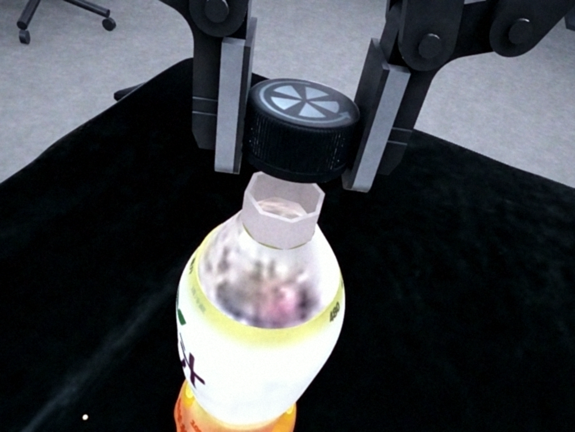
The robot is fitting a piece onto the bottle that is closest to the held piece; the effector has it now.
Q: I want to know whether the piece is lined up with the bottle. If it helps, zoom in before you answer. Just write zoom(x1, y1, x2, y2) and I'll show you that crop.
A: zoom(170, 70, 390, 290)
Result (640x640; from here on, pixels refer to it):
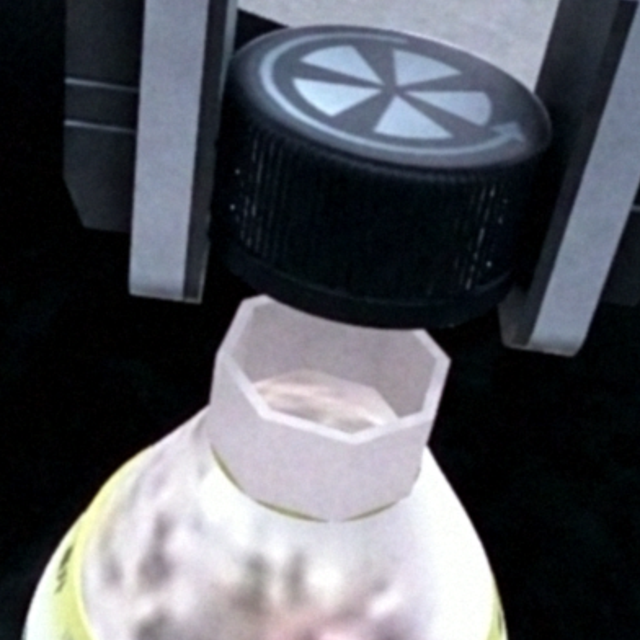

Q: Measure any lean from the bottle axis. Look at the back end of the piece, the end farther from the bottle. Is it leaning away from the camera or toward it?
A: Away

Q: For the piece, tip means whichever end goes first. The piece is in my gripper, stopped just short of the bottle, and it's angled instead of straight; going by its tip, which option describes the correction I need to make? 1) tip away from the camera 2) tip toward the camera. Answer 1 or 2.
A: 1
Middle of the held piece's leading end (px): [362, 238]
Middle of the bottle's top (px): [335, 357]
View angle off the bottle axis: 48°
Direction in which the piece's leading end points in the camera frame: [-0.17, 0.77, 0.62]
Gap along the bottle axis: 16.4 mm
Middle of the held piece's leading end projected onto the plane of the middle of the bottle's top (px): [335, 358]
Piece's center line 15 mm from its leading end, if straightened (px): [391, 109]
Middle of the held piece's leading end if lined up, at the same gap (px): [362, 237]
